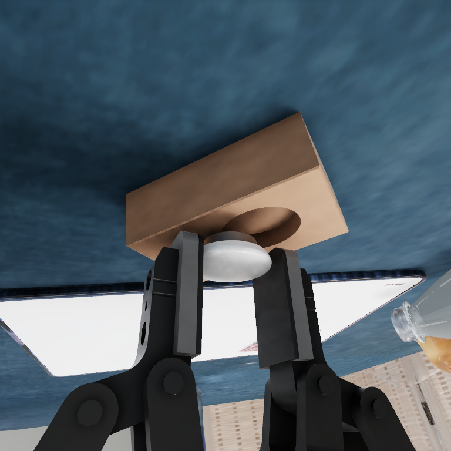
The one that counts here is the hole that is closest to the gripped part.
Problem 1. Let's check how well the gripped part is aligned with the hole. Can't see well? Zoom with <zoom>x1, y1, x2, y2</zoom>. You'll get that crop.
<zoom>70, 80, 350, 360</zoom>
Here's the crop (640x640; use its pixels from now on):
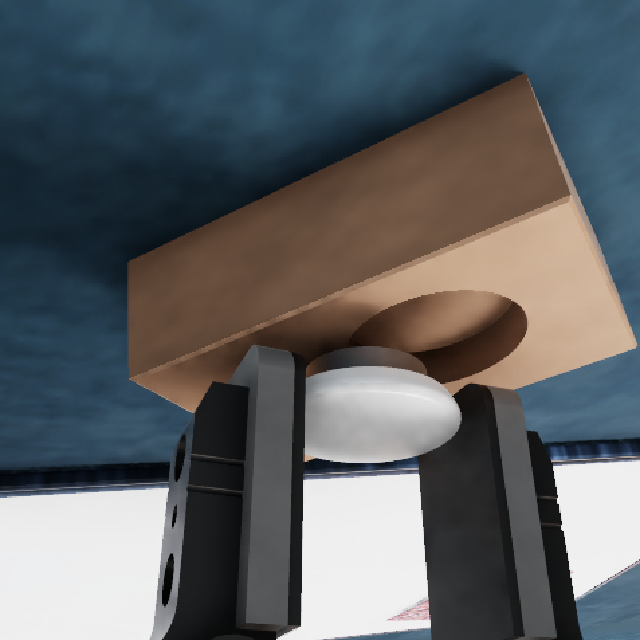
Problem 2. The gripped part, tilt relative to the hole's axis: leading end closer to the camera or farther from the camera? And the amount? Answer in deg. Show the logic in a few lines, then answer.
If it were straight, the gripped part would be seen about 62° from end-on
It's seen about 63° from end-on
Its rear end leans 63 - 62 = 1° farther from the camera, so its leading end points closer to the camera
So: Closer, 1 deg
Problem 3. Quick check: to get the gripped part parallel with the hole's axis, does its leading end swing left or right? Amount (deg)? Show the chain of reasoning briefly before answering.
Leading end at [365, 375]
10 mm back along its center line: [366, 435]
If it were straight, that would be at [375, 433]
The difference has a component of 8.7 px left
At about 6.63 px/mm, that's 8.7 / 6.63 = 1.3 mm
Its rear end leans asin(1.3 / 10) = 7° that way, so its leading end points right
So: Left, 7 deg
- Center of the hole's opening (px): [436, 343]
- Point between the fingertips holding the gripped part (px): [367, 431]
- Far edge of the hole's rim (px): [440, 384]
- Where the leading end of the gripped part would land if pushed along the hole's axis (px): [361, 353]
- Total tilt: 8 deg
